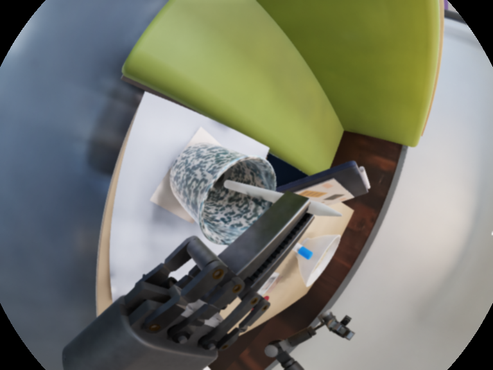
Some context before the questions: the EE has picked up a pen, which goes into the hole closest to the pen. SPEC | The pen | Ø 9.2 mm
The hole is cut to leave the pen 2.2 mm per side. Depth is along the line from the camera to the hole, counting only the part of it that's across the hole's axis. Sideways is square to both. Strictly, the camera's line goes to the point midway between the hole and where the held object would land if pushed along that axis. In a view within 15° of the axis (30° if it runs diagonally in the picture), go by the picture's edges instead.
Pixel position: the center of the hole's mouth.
(219, 176)
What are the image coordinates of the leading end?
(226, 183)
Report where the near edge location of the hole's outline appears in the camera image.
(215, 174)
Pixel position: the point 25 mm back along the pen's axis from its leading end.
(240, 187)
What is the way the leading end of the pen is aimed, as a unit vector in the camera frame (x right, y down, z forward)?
[-0.64, -0.16, 0.75]
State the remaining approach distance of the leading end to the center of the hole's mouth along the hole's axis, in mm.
7.0 mm
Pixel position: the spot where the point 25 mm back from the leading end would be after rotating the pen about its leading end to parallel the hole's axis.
(240, 192)
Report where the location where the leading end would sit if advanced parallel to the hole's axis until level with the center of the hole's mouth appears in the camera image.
(222, 181)
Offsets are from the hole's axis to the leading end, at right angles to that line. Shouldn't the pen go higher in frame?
Yes
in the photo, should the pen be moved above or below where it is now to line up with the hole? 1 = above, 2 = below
1
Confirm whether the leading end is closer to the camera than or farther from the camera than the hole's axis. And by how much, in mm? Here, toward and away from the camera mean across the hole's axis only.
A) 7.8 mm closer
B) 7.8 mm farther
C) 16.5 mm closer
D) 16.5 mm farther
B
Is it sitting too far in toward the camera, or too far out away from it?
Too far out away from it
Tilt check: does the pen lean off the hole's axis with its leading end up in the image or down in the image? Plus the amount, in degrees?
9 degrees down
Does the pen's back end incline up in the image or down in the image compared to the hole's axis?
up
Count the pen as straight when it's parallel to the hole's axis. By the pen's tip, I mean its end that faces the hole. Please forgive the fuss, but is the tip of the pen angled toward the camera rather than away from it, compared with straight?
No
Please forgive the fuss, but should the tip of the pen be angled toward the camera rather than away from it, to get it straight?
Yes
